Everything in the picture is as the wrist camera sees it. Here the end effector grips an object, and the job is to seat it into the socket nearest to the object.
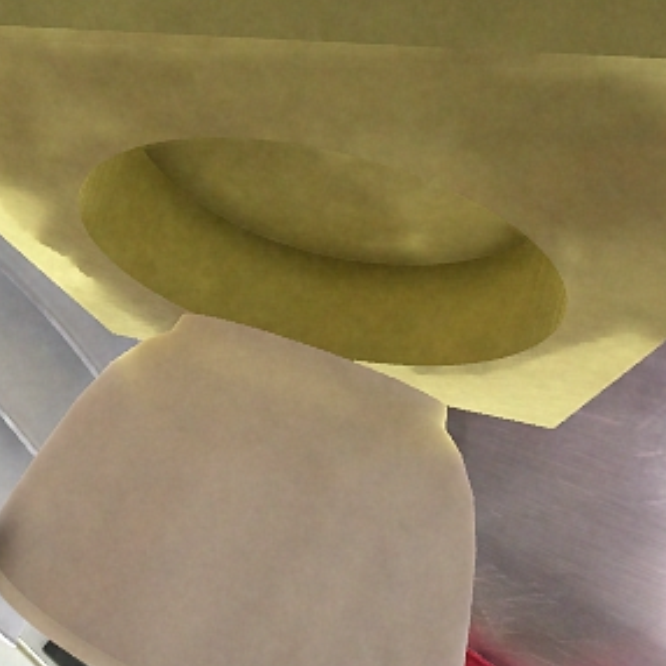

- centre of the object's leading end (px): (309, 363)
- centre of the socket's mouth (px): (303, 283)
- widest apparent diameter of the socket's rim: 501 px
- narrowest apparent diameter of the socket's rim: 200 px
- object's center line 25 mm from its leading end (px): (261, 489)
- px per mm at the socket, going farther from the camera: 2.2
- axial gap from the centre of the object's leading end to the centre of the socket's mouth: 11 mm
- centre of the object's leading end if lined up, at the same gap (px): (285, 342)
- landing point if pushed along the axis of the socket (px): (326, 307)
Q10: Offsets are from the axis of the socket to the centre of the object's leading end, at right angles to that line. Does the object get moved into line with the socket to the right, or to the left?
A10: left
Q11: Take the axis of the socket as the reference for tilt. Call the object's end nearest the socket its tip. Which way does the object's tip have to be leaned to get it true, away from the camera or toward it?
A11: Away
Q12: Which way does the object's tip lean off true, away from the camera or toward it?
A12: Toward
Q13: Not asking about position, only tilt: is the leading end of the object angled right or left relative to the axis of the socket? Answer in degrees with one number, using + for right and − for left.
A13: +5
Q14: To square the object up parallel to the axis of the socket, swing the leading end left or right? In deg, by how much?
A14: 5° left
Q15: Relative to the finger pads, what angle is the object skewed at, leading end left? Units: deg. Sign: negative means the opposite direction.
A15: -1
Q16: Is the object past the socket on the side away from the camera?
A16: Yes
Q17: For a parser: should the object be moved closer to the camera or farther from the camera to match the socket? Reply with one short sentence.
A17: It should be moved closer to the camera.
